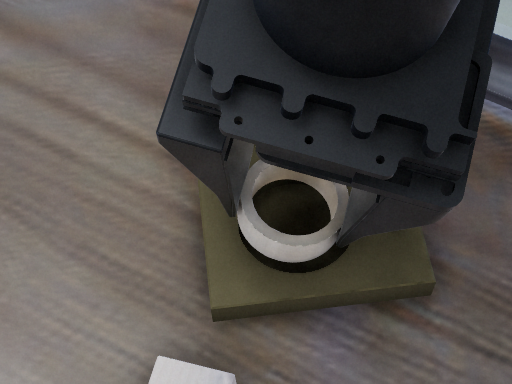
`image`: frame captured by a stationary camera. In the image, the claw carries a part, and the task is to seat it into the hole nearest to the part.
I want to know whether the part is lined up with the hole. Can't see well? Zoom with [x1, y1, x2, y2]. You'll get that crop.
[110, 70, 370, 330]
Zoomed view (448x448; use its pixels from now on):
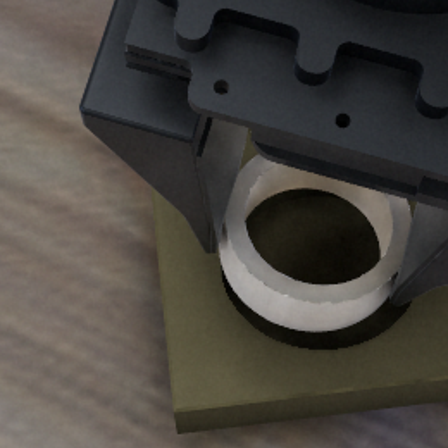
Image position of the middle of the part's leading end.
[309, 249]
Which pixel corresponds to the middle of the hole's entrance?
[320, 259]
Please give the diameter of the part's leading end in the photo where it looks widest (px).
182 px
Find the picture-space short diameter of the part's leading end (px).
157 px
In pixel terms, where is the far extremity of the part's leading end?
[313, 172]
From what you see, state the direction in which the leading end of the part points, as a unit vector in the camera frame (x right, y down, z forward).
[-0.10, 0.49, 0.87]
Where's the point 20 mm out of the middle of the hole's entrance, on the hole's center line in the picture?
[322, 214]
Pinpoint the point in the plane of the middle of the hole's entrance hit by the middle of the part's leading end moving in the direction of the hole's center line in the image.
[309, 258]
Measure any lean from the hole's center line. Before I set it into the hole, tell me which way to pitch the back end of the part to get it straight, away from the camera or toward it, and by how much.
Away from the camera by 2°
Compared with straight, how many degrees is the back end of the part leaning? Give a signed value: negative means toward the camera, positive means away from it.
-2°
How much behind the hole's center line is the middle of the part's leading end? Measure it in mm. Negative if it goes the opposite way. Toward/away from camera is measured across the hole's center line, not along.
0.2
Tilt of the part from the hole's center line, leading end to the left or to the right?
Left
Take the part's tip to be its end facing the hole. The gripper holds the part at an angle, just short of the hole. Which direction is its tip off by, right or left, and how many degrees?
Left, 7 degrees
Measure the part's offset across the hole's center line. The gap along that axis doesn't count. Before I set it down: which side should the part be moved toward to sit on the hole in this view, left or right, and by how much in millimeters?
Right, 2.6 millimeters
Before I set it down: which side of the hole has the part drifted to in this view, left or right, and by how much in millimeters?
Left, 2.6 millimeters
